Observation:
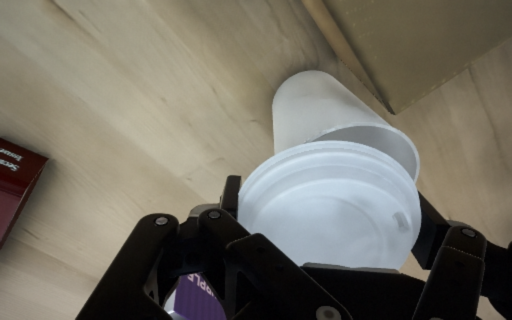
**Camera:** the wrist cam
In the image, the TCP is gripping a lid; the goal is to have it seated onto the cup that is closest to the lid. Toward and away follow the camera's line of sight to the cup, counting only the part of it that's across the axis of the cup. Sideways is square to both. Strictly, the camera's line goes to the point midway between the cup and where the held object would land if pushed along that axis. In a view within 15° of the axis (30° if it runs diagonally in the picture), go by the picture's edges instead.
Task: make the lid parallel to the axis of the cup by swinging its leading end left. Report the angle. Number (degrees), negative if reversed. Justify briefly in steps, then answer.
Leading end at (324, 222)
10 mm back along its center line: (327, 237)
If it were straight, that would be at (330, 239)
The difference has a component of 1.7 px left
At about 2.34 px/mm, that's 1.7 / 2.34 = 0.7 mm
Its back end leans asin(0.7 / 10) = 4° that way, so its leading end points right
Answer: 4
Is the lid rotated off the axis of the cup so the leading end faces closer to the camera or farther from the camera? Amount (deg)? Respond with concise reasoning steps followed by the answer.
If it were straight, the lid would be seen about 51° from end-on
It's seen about 42° from end-on
Its back end leans 51 - 42 = 9° closer to the camera, so its leading end points farther from the camera
Answer: farther, 9 deg
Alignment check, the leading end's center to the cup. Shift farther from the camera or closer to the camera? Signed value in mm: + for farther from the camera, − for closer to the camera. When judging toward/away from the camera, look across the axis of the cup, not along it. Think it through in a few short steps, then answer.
Leading end at (324, 222), cup at (346, 185)
Gap along the axis ≈ 24.4 mm
Pushed straight on, it lands at (311, 186)
Its miss has a component of 11.5 px closer to the camera
Scale that way ≈ 1.37 px/mm
Offset = 11.5 / 1.37 = 8.4 mm
Answer: 8.4
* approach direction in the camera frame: [-0.09, -0.60, 0.80]
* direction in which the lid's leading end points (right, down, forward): [0.05, -0.49, 0.87]
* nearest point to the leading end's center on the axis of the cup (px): (363, 220)
